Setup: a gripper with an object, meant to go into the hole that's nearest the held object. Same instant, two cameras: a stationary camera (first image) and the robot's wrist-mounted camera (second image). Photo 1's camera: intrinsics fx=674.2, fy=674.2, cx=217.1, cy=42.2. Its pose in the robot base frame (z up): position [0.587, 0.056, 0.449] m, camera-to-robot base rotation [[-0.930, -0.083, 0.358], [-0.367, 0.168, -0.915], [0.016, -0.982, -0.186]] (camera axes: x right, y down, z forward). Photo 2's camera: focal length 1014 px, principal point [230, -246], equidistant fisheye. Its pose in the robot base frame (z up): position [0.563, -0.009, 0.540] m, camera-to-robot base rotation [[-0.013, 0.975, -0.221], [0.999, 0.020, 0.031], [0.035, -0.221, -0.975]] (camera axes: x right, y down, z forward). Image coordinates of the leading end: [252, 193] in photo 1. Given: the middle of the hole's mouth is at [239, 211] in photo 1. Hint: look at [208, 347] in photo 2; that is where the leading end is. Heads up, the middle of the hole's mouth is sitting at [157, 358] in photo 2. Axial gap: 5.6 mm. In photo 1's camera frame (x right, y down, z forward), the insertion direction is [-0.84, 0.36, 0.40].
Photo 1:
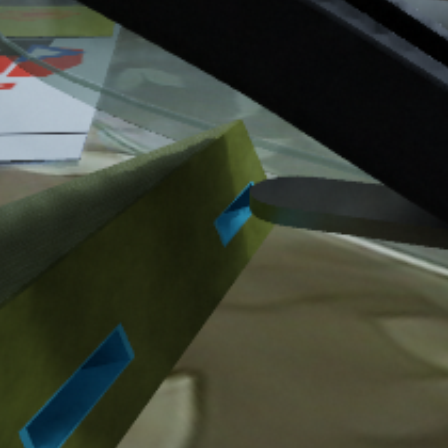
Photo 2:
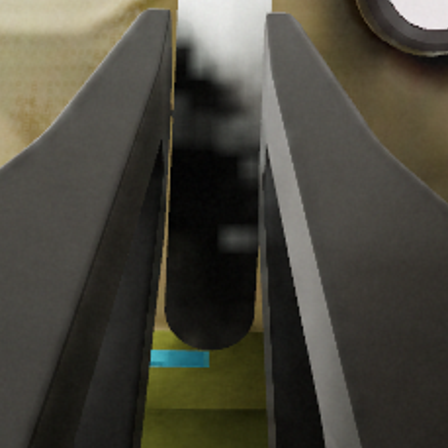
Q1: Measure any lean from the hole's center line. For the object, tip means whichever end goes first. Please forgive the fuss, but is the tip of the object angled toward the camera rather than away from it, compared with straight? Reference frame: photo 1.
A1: Yes

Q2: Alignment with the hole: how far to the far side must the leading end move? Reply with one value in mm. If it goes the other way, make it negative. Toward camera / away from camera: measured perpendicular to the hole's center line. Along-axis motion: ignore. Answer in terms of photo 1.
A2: 7

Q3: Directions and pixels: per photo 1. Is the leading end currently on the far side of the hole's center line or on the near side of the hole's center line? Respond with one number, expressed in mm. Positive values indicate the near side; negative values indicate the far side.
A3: 7

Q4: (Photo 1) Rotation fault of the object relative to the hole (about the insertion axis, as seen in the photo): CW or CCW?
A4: CW

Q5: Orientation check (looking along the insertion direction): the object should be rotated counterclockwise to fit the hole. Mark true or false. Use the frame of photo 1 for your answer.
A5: True

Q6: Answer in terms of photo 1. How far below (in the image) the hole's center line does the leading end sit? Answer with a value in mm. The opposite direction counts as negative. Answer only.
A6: -1

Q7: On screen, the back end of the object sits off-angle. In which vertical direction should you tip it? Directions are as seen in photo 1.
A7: Up

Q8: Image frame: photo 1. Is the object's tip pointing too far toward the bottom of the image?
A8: No
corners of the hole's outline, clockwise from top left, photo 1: [251, 183], [259, 203], [226, 243], [216, 221]
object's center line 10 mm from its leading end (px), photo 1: [347, 205]
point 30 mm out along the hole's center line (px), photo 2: [154, 175]
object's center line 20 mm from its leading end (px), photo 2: [215, 193]
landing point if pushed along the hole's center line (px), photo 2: [207, 376]
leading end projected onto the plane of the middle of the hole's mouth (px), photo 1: [208, 207]
